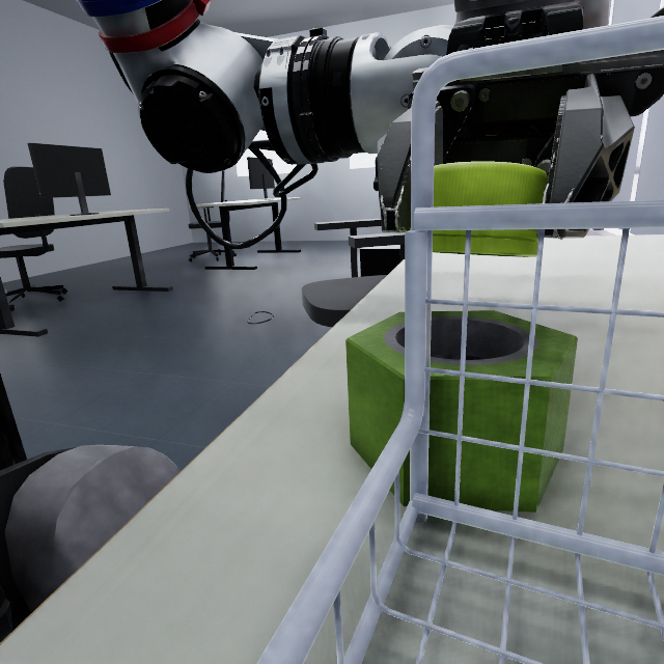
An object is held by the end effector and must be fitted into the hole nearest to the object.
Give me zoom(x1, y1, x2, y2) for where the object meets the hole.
zoom(354, 140, 664, 450)
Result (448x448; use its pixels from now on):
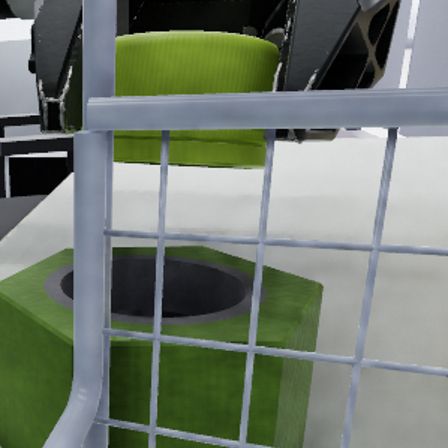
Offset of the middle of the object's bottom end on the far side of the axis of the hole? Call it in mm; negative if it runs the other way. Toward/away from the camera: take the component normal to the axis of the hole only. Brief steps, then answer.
Bottom at [169, 164], hole at [150, 284]
Gap along the axis ≈ 21.3 mm
Pushed straight in, it lands at [163, 287]
Its miss has a component of 2.2 px nearer to the camera
Scale that way ≈ 1.84 px/mm
Offset = 2.2 / 1.84 = 1.2 mm
=> -1.2
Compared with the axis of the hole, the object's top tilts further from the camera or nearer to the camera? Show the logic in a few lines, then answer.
If it were straight, the object would be seen about 81° from end-on
It's seen about 91° from end-on
Its top leans 91 - 81 = 10° further from the camera, so its bottom points nearer to the camera
=> further
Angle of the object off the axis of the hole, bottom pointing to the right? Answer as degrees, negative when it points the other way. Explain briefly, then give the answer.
Bottom at [169, 164]
10 mm back along its center line: [176, 101]
If it were straight, that would be at [172, 101]
The difference has a component of 4.2 px to the right
At about 6.55 px/mm, that's 4.2 / 6.55 = 0.6 mm
Its top leans asin(0.6 / 10) = 3° that way, so its bottom points to the left
=> -3
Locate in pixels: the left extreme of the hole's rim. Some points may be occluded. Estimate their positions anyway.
[61, 280]
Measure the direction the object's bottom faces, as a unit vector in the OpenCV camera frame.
[-0.06, 0.98, 0.18]
